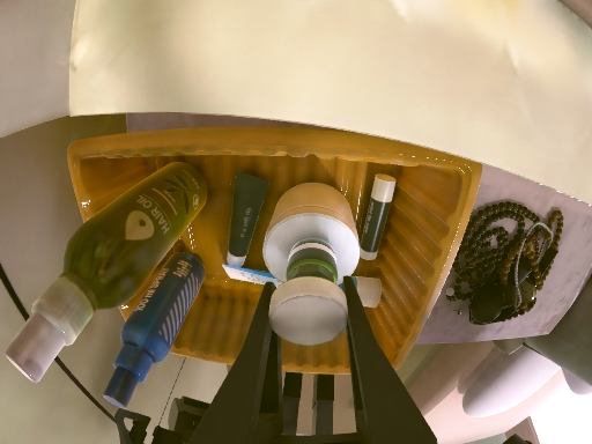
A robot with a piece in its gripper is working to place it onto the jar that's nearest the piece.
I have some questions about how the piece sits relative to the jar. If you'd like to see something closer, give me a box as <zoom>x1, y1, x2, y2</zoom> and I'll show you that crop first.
<zoom>230, 140, 450, 360</zoom>
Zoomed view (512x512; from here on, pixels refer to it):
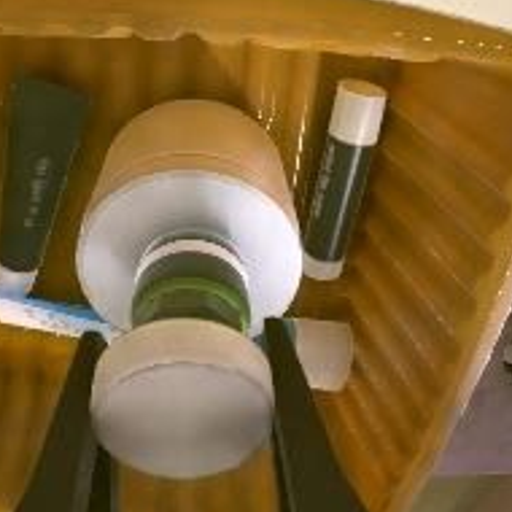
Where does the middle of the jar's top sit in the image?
(189, 349)
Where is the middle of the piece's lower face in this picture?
(183, 386)
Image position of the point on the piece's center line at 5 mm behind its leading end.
(183, 405)
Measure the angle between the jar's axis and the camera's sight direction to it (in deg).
42°
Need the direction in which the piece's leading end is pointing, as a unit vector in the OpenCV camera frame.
[0.04, -0.43, 0.90]
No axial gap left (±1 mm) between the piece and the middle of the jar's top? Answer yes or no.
no
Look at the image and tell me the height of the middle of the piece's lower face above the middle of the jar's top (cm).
2.82 cm
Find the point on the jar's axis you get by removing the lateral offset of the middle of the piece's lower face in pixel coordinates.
(183, 443)
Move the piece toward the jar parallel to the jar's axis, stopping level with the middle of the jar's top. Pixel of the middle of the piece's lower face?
(189, 292)
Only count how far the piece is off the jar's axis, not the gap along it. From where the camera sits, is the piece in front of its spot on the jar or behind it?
in front
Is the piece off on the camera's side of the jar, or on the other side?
the camera's side
